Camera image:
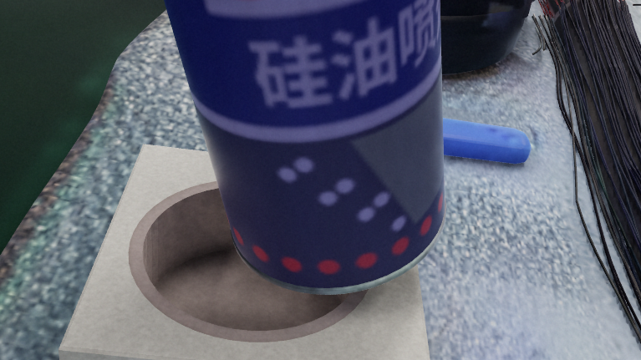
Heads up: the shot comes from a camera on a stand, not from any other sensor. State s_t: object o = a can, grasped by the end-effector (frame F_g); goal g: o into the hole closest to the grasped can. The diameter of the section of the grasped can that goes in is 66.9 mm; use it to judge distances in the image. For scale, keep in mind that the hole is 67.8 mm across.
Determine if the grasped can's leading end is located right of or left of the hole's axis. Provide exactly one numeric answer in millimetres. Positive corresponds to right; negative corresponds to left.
+24

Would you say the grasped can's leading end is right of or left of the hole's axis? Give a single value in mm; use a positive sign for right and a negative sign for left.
+24

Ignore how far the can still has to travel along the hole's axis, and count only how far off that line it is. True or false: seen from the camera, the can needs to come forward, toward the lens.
True

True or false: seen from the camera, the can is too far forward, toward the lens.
False

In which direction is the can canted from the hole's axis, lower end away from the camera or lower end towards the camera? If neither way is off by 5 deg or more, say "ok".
Away

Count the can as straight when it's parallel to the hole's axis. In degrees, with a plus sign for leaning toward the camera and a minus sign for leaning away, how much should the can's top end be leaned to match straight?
-6.5°

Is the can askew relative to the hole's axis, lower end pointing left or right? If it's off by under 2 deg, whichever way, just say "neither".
Right

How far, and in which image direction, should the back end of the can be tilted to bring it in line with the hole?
14.3° to the right
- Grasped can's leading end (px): [337, 213]
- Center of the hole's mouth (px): [253, 249]
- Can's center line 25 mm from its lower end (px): [327, 150]
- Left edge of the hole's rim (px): [146, 235]
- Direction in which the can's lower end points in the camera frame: [0.13, 0.75, 0.65]
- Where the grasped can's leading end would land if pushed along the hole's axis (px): [331, 246]
